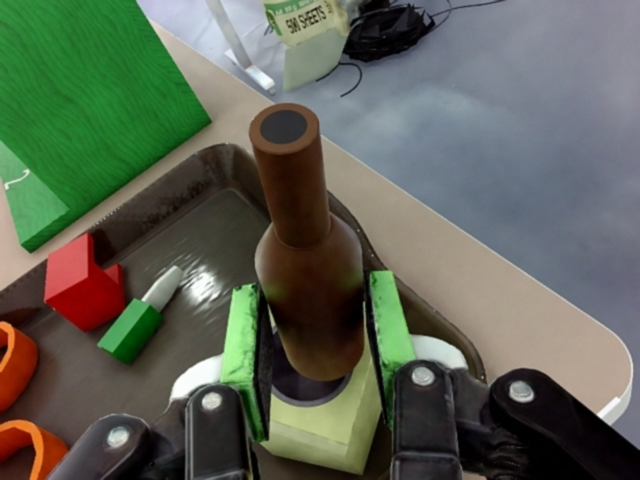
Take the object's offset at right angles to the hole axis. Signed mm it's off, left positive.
-6.6 mm

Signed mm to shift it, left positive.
6.6 mm

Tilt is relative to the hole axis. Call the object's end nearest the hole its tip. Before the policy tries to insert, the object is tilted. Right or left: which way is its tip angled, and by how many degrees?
Right, 5 degrees

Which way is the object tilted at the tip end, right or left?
Right

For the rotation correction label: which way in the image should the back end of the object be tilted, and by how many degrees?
Right, 5°

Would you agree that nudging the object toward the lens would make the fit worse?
No

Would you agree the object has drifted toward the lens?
No

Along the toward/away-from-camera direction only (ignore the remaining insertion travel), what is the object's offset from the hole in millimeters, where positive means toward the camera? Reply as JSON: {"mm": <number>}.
{"mm": -1.6}

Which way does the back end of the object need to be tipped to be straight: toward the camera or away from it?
The back end needs to be tipped toward the camera.

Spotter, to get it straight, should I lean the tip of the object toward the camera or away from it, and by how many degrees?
Away from the camera, 4°

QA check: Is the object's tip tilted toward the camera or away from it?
The tip is tilted 4° toward the camera.
